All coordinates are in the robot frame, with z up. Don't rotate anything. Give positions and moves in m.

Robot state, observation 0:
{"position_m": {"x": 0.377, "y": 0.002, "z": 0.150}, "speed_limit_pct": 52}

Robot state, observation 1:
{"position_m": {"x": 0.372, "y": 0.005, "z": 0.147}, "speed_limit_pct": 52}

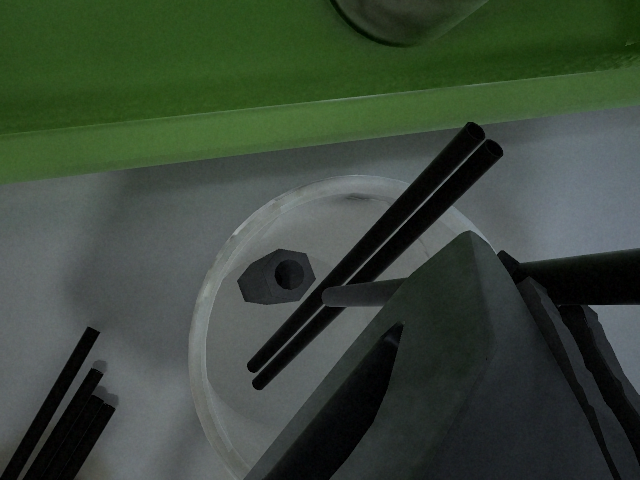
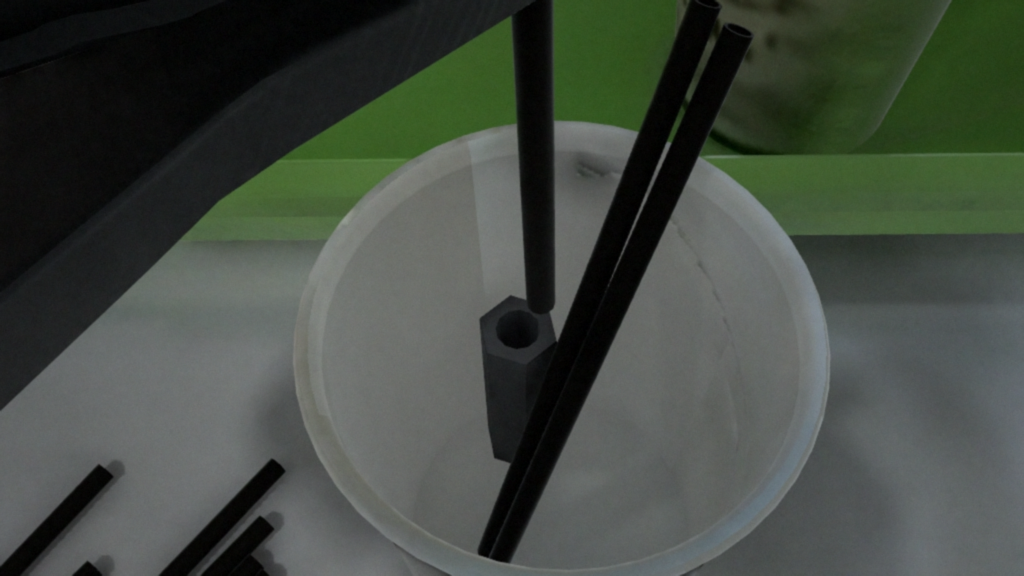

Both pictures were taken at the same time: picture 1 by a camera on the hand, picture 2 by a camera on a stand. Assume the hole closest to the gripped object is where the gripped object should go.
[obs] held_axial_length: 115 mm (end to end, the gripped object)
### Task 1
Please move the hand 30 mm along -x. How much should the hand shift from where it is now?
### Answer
{"x": -0.030, "y": 0.000, "z": 0.000}
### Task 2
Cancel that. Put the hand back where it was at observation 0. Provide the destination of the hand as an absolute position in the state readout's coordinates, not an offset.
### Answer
{"x": 0.377, "y": 0.002, "z": 0.150}
